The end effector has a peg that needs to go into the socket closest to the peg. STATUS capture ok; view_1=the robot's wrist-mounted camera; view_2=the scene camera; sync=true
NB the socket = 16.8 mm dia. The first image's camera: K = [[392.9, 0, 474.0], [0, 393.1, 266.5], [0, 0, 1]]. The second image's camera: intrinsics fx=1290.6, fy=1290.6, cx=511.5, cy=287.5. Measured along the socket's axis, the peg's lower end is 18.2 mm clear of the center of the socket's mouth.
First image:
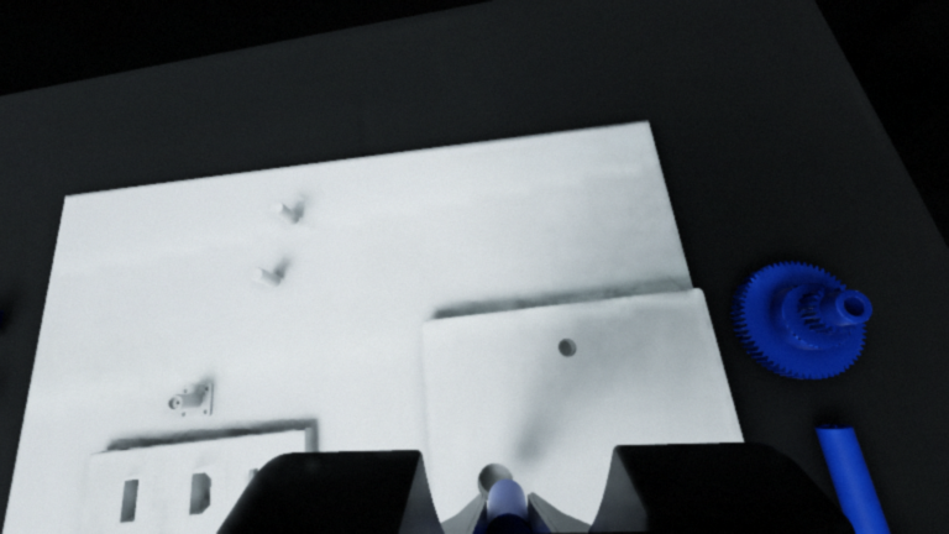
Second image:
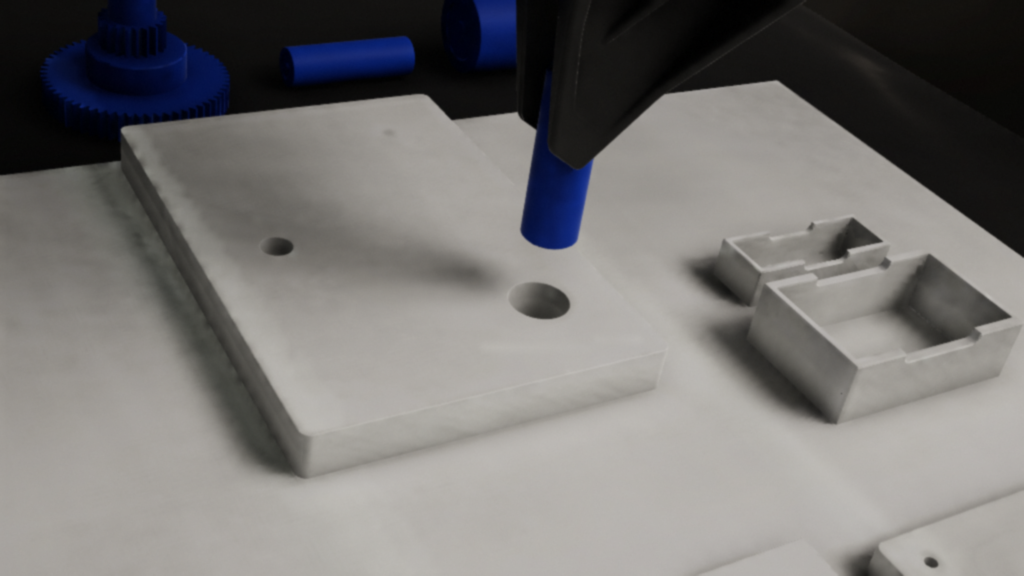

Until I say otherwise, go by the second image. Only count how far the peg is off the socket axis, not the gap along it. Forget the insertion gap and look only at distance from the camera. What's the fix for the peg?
Move it toward the camera.
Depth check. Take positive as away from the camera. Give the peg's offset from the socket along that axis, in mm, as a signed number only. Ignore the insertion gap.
+5
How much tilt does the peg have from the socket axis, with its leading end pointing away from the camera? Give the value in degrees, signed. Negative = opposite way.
1
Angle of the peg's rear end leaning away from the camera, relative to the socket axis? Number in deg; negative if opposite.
-1
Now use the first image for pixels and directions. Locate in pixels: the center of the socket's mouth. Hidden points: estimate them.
(495, 482)
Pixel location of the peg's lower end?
(506, 499)
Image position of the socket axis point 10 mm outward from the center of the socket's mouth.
(495, 488)
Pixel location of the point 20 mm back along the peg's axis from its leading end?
(507, 513)
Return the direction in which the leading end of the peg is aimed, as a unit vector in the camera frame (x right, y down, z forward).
[0.06, 0.29, 0.96]
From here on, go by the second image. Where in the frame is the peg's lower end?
(549, 234)
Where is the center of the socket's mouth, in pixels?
(538, 299)
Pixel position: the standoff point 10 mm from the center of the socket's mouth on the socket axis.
(544, 270)
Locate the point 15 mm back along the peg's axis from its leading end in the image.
(557, 186)
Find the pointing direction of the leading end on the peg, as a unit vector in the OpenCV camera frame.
[-0.13, 0.81, 0.58]
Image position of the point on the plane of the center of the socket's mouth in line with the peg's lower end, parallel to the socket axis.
(538, 288)
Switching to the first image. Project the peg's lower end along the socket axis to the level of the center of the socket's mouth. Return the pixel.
(506, 487)
